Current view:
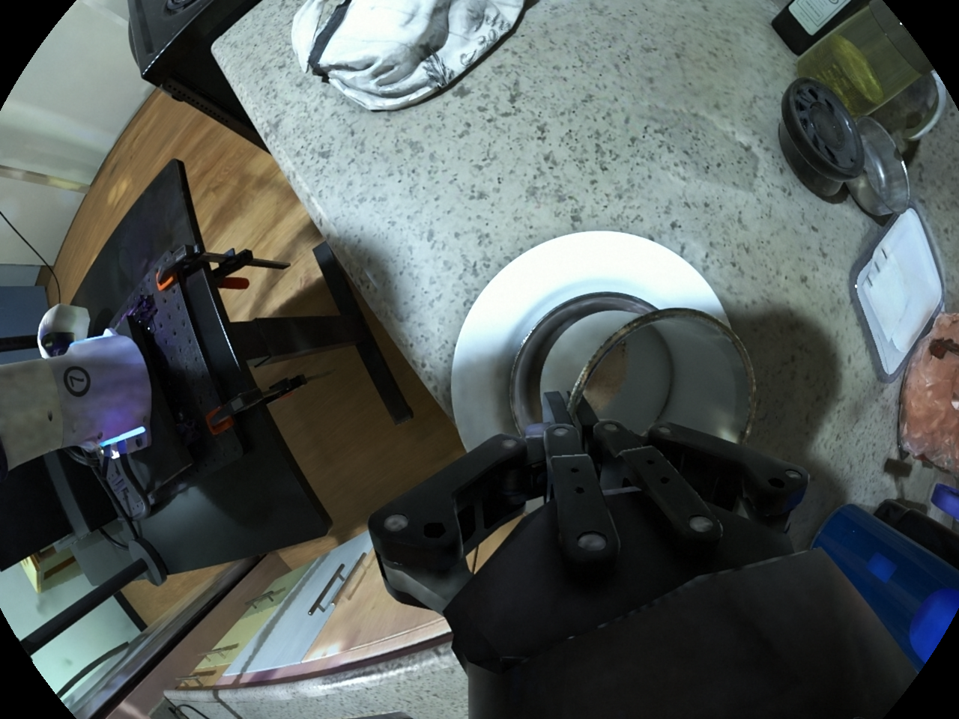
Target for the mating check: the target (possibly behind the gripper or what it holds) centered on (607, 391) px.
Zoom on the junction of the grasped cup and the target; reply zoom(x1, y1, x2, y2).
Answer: zoom(420, 200, 750, 530)
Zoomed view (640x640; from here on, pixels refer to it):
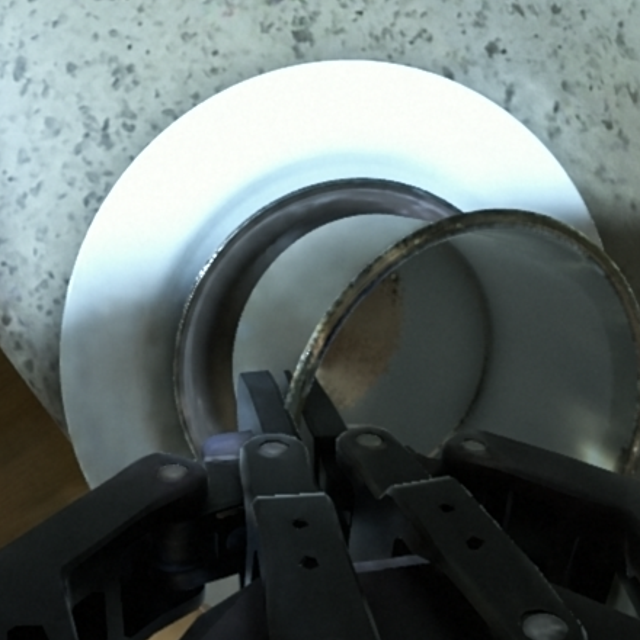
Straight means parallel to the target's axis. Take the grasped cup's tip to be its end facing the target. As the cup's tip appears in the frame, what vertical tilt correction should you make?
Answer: Tip tilted down
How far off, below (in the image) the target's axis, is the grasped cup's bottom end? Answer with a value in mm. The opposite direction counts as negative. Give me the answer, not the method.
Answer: -7.8
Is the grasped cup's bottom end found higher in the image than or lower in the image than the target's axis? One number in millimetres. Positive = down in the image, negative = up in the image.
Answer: -7.8
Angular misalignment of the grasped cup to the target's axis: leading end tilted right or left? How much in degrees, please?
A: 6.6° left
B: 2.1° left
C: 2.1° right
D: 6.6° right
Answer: A
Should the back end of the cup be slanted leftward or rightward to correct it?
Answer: It should be slanted leftward.
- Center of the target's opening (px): [363, 370]
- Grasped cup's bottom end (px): [369, 357]
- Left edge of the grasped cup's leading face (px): [232, 360]
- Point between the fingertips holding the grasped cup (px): [271, 412]
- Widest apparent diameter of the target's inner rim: 360 px
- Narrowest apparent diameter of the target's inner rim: 337 px
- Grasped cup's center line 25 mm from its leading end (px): [399, 376]
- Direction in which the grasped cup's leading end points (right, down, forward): [-0.03, -0.16, 0.99]
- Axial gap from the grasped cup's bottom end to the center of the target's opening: 17.4 mm
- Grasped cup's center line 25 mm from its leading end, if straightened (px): [391, 371]
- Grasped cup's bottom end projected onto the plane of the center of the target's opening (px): [356, 348]
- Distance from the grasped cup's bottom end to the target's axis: 8.3 mm
